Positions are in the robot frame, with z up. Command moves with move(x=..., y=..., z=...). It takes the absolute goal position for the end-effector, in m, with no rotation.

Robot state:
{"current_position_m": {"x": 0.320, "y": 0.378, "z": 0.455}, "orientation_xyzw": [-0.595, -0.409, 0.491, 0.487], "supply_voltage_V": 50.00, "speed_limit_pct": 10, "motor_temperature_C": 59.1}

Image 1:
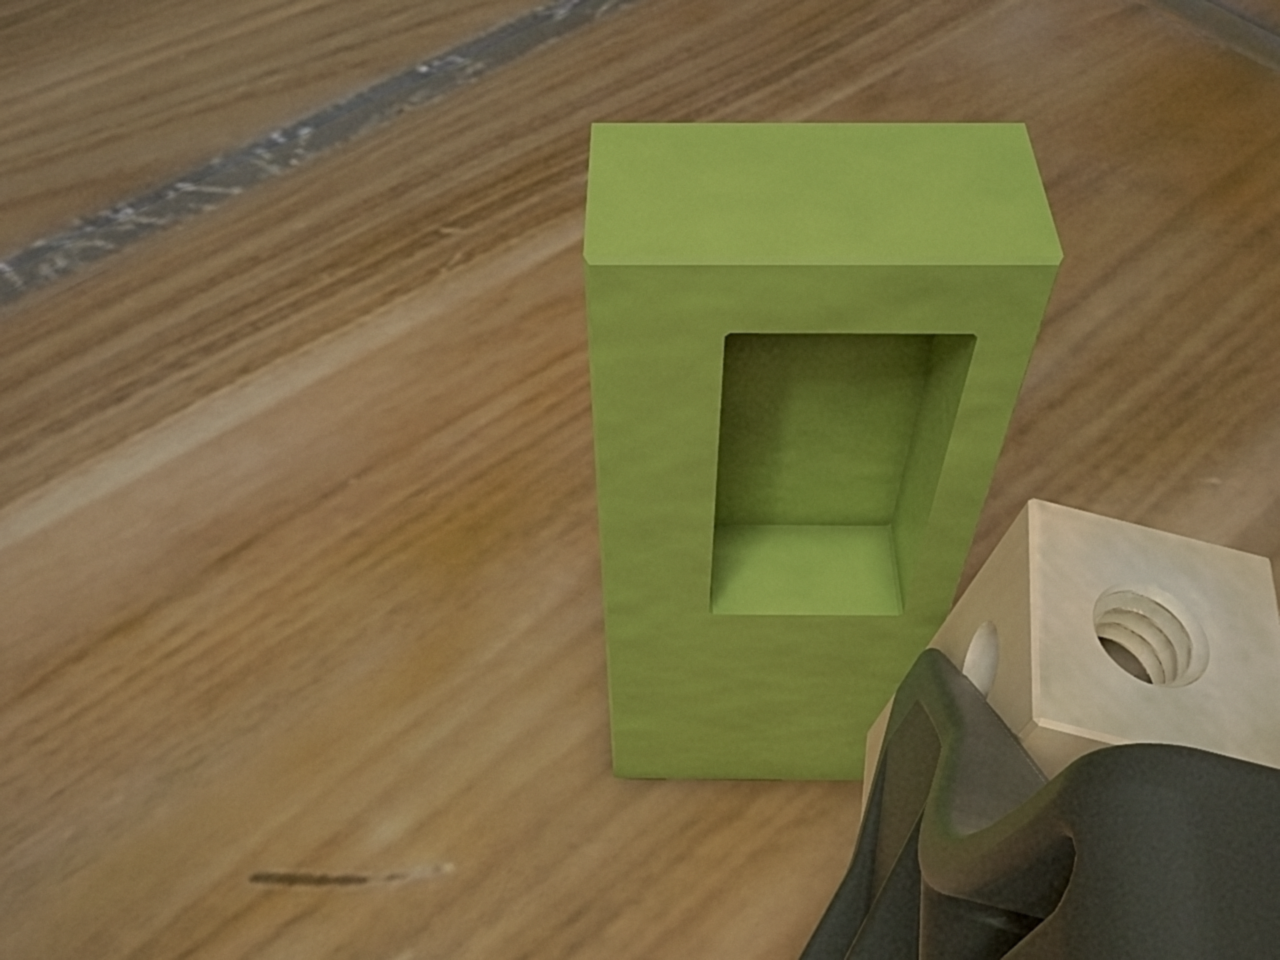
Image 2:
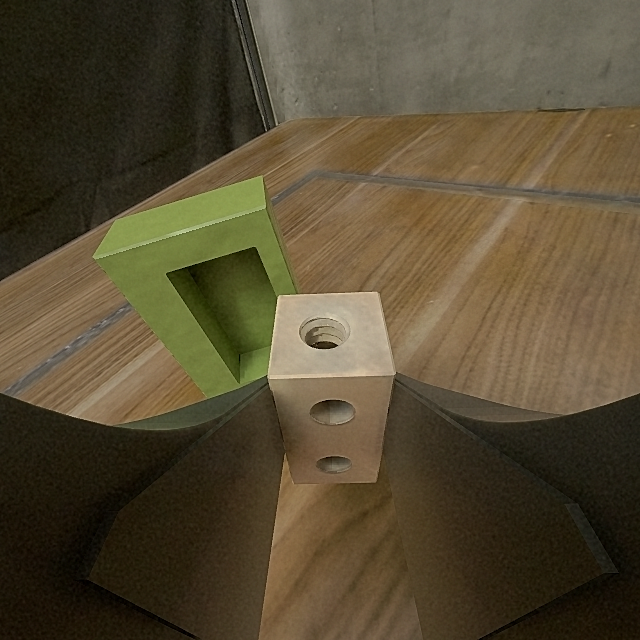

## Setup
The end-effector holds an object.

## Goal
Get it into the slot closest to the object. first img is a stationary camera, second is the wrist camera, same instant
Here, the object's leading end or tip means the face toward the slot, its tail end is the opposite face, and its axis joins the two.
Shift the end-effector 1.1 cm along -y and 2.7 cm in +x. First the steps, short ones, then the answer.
Now at {"x": 0.320, "y": 0.378, "z": 0.455}
Move by {"x": 0.027, "y": -0.011, "z": 0.000}
x: 0.320 + 0.027 = 0.347
y: 0.378 - 0.011 = 0.367
z: 0.455 + 0.000 = 0.455
Final answer: move(x=0.347, y=0.367, z=0.455)
